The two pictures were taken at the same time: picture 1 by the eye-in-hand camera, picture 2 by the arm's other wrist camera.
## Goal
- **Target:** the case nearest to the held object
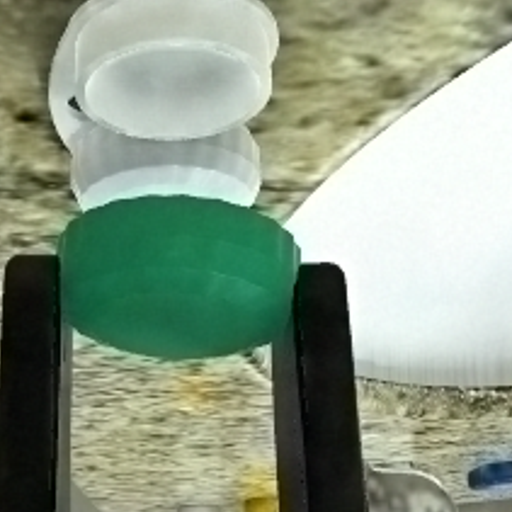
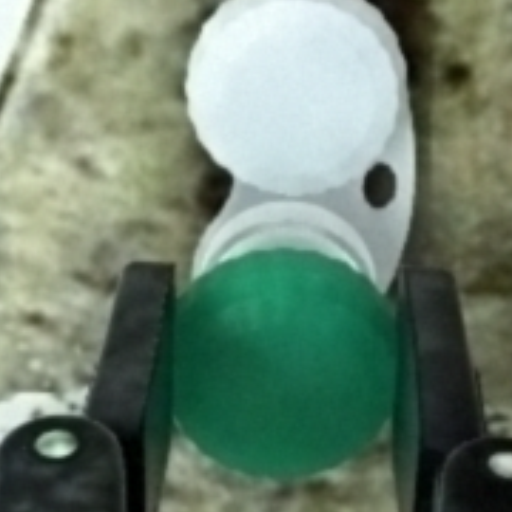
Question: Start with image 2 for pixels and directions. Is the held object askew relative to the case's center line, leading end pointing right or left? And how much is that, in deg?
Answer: left, 4.5°
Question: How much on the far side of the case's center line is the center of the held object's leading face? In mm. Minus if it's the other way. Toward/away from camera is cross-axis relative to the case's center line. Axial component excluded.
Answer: -4.1
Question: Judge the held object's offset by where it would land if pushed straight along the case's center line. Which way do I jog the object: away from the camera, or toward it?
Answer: away
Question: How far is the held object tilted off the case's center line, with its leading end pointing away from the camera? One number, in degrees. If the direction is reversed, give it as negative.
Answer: -6.1
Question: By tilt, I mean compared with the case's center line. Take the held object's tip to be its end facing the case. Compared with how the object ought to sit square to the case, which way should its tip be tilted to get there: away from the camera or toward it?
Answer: Away from the camera
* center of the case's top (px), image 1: [173, 94]
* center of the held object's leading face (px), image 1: [179, 255]
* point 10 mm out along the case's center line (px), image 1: [175, 160]
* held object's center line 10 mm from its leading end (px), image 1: [175, 326]
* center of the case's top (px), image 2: [286, 302]
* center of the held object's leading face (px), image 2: [280, 349]
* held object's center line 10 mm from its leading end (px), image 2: [284, 395]
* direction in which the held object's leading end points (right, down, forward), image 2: [-0.03, -0.43, 0.90]
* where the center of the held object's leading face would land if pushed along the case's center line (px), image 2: [285, 277]
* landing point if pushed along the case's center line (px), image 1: [174, 109]
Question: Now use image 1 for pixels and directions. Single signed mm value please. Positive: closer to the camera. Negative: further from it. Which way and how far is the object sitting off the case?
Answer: -4.1
